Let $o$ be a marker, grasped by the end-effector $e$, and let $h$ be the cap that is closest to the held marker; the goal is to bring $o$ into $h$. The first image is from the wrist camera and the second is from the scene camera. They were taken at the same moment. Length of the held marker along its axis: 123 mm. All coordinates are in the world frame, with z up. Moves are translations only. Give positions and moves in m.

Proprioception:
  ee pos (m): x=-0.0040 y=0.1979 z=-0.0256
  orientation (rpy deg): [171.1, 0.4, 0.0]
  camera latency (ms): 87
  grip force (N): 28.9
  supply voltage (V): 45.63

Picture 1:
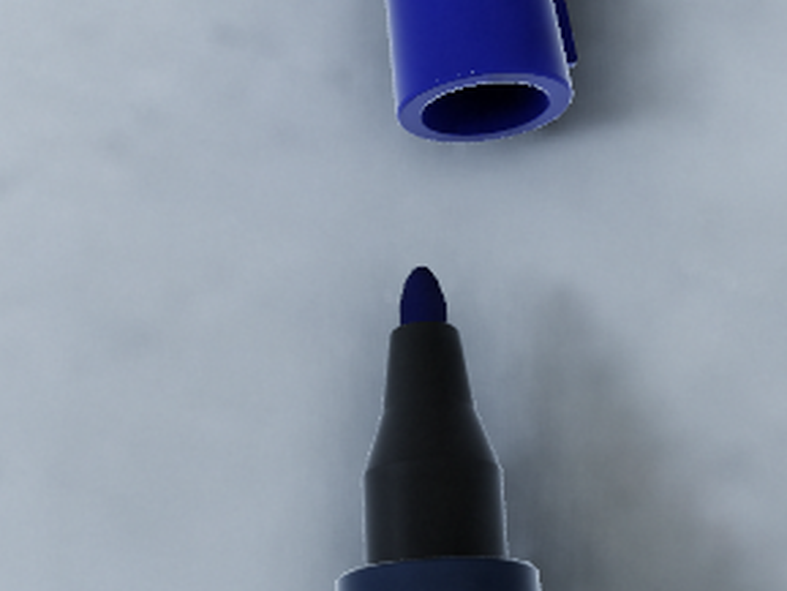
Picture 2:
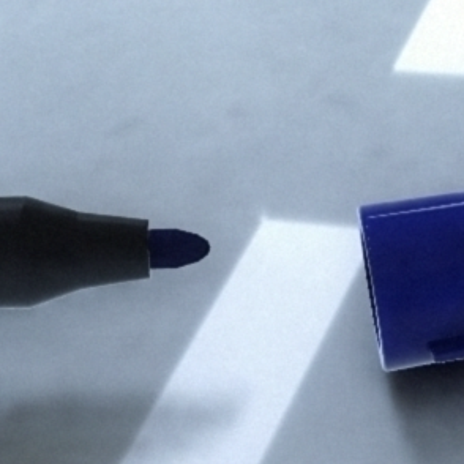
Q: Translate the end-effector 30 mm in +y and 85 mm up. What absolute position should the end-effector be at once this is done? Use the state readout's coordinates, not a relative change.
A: x=-0.0040 y=0.2279 z=0.0594
